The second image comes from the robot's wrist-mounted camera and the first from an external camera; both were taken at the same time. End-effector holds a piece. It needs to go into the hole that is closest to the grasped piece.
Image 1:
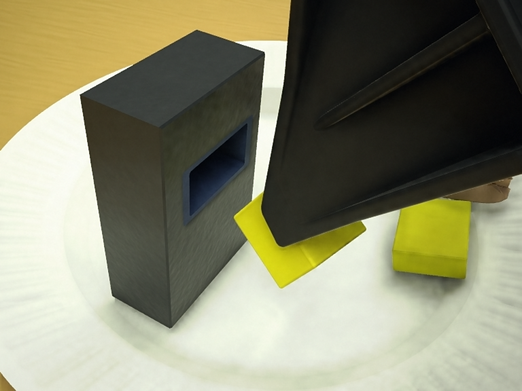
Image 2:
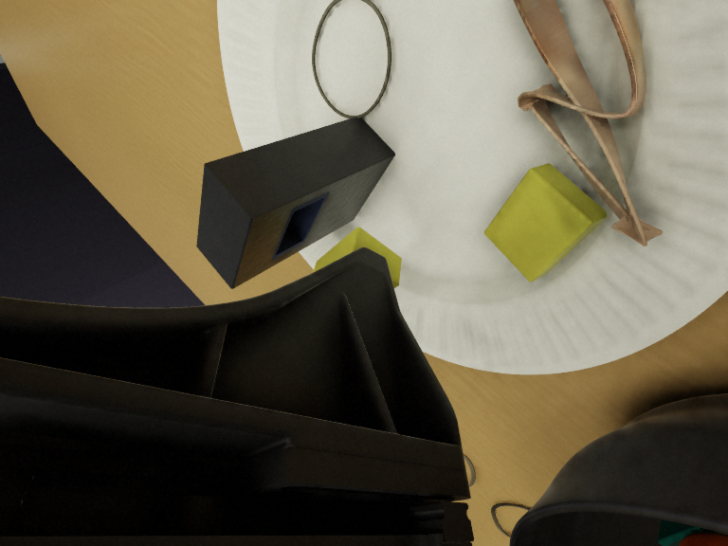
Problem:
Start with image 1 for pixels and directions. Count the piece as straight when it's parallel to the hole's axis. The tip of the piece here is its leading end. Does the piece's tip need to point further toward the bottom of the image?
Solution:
Yes
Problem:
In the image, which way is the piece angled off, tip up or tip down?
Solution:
Tip up
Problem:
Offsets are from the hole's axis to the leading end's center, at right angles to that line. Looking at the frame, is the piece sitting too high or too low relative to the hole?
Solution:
Too high
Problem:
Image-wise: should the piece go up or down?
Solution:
Down
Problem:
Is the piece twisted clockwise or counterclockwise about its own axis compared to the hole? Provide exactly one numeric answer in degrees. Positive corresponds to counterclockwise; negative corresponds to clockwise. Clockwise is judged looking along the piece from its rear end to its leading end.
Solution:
-10.5
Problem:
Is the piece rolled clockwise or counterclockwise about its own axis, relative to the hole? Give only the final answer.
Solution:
clockwise
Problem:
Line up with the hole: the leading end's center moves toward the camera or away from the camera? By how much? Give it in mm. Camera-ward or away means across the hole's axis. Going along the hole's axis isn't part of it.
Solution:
toward, 2.8 mm
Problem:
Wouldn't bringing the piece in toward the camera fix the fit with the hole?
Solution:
Yes
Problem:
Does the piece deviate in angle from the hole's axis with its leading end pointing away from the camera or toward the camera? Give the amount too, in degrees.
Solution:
toward, 9.6°
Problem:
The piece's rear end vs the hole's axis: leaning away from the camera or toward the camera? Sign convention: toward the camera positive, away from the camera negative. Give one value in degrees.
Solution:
-9.6
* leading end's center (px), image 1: (278, 189)
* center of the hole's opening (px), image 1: (219, 168)
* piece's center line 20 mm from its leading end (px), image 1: (316, 244)
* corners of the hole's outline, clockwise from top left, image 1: (189, 172), (247, 122), (244, 164), (189, 217)
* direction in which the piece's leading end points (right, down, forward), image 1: [-0.55, -0.82, 0.13]
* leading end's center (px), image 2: (332, 257)
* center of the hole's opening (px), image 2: (299, 227)
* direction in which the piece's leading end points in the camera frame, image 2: [-0.76, -0.51, -0.41]
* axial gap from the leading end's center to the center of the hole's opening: 19.4 mm
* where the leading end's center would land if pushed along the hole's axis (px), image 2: (302, 223)
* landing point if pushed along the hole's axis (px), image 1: (224, 166)
